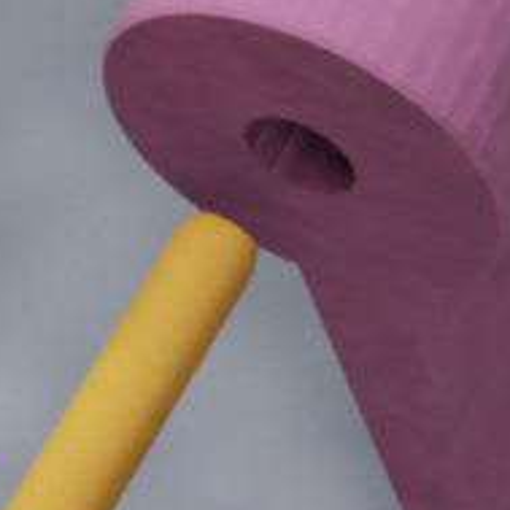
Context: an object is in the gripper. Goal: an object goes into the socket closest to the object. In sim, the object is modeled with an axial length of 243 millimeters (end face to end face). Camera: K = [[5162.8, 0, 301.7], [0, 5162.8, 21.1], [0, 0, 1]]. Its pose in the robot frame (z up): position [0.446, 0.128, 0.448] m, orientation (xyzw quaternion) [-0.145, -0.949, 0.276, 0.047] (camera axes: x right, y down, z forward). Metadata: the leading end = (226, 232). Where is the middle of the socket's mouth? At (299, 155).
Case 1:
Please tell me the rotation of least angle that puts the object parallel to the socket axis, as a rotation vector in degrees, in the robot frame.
[6, -6, 5]
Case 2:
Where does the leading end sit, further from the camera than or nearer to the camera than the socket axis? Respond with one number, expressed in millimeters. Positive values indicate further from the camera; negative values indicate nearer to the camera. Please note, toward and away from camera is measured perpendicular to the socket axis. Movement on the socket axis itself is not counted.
-0.1
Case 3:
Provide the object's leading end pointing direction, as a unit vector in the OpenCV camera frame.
[0.49, -0.80, 0.34]
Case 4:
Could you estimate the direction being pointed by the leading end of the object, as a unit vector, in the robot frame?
[-0.72, -0.67, 0.15]
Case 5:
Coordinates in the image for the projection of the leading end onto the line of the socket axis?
(251, 245)
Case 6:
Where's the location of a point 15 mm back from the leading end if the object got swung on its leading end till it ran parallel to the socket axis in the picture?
(135, 398)
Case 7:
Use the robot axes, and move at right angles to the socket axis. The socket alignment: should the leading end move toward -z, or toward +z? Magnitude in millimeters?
0.6 mm -z
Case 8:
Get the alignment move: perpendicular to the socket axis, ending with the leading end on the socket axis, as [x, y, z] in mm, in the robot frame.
[-1.4, 1.3, -0.6]
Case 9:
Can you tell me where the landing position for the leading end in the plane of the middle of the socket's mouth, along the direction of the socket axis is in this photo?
(276, 142)
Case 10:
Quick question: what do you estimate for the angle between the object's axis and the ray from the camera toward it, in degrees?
73
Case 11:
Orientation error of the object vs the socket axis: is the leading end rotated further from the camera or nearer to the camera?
Nearer
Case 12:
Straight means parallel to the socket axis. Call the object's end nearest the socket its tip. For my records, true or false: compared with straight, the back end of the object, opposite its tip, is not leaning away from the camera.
False
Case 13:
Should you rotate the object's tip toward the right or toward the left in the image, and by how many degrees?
Toward the left, 2°
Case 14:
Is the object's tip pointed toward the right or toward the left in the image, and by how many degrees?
Toward the right, 2°
